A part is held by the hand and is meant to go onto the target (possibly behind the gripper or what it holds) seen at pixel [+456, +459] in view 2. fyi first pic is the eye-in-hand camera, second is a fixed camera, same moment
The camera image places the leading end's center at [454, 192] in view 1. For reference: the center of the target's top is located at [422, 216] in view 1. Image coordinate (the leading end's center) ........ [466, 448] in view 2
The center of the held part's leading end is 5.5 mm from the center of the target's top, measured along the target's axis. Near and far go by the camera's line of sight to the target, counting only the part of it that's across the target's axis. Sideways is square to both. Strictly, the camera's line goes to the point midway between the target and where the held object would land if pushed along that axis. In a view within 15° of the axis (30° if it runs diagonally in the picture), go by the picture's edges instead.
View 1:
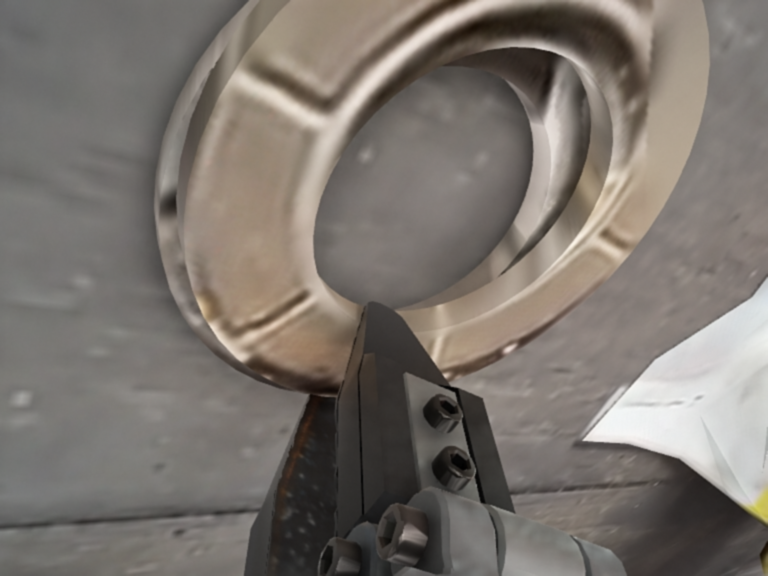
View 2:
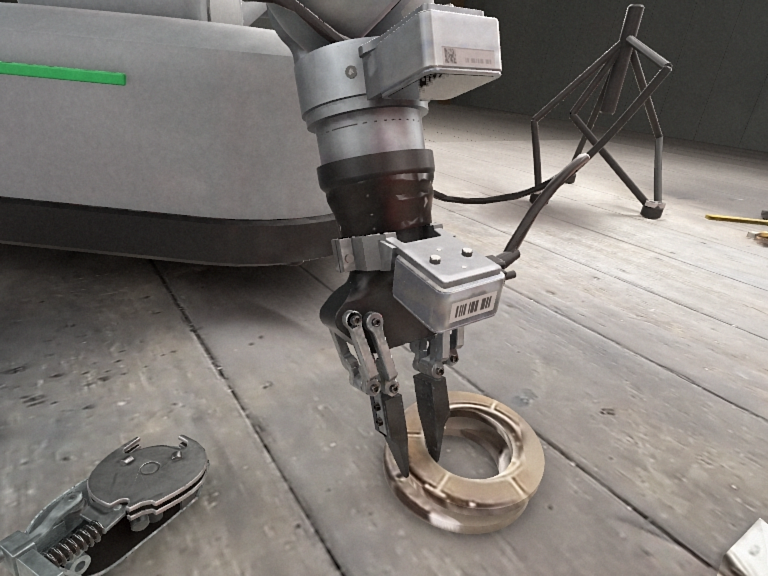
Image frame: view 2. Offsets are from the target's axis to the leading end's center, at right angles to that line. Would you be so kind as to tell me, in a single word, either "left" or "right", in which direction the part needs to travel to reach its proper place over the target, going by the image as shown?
left
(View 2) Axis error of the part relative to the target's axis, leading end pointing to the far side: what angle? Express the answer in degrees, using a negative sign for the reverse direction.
+4
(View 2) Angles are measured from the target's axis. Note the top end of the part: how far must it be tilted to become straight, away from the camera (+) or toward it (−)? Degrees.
4°
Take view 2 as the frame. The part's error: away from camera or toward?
Away from the camera.
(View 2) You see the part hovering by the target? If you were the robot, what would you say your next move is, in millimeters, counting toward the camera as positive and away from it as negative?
+7 mm
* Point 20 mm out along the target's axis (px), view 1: [469, 272]
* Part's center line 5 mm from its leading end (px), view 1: [466, 207]
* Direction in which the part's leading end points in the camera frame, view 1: [-0.38, -0.64, 0.66]
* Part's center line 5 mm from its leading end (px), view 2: [467, 443]
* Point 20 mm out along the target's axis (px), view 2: [461, 438]
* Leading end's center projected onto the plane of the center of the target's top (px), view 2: [465, 454]
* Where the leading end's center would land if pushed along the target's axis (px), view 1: [441, 179]
